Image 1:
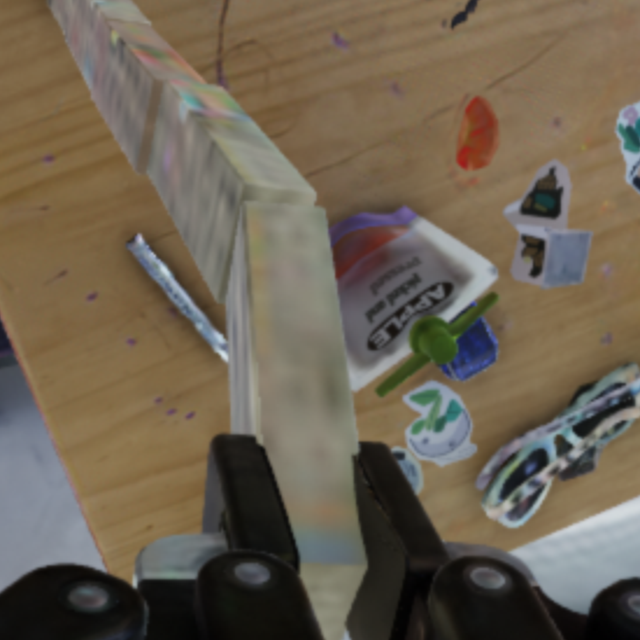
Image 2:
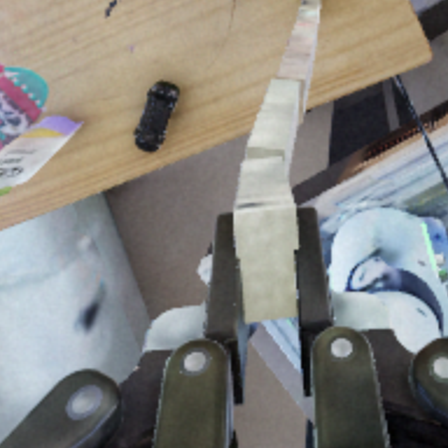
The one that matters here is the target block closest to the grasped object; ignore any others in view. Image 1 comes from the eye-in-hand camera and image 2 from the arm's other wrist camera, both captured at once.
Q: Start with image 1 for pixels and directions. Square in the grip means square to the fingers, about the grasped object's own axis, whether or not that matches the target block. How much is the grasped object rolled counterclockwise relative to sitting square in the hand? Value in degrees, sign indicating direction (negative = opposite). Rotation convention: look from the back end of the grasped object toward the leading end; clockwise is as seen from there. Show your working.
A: Across its leading end, its midline runs from [233, 253] to [313, 258]
Square in the fingers, that would run from [233, 252] to [313, 259]
So it's rolled about 2° counterclockwise
So: 2

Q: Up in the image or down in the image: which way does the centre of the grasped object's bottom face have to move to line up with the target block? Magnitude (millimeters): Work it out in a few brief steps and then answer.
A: Leading end at [273, 255], target block at [266, 249]
Gap along the axis ≈ 7.3 mm
Pushed straight on, it lands at [262, 240]
Its miss has a component of 8.9 px up in the image
Scale that way ≈ 4.88 px/mm
Offset = 8.9 / 4.88 = 1.8 mm
So: 1.8 mm down

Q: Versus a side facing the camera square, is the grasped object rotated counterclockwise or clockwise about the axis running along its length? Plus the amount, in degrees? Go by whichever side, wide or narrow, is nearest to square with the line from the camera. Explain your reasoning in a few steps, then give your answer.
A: Across its leading end, its midline runs from [233, 253] to [313, 258]
Square to the camera, that would run from [232, 259] to [314, 252]
So it's rolled about 12° clockwise
So: 12° clockwise

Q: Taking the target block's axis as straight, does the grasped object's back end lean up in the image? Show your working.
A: Leading end at [273, 255]
50 mm back along its center line: [291, 471]
If it were straight, that would be at [369, 391]
The difference has a component of 85.5 px down in the image
At about 5.72 px/mm, that's 85.5 / 5.72 = 14.9 mm
Its back end leans asin(14.9 / 50) = 17° that way, so its leading end points up in the image
So: No

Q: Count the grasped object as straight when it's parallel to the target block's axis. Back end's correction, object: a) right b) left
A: a

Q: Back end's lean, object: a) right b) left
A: b

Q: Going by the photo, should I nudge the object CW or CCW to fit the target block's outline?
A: Nudge it 8° CW.
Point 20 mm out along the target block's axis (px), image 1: [298, 293]
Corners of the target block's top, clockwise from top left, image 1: [243, 182], [319, 192], [288, 312], [215, 305]
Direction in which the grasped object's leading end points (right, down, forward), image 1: [0.04, -0.73, 0.69]
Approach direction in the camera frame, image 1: [-0.16, -0.48, 0.86]
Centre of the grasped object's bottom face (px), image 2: [264, 192]
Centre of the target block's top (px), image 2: [264, 177]
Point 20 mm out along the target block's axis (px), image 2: [255, 208]
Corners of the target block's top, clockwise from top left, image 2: [245, 145], [285, 149], [282, 209], [243, 205]
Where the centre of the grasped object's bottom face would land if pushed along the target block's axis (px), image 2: [267, 182]
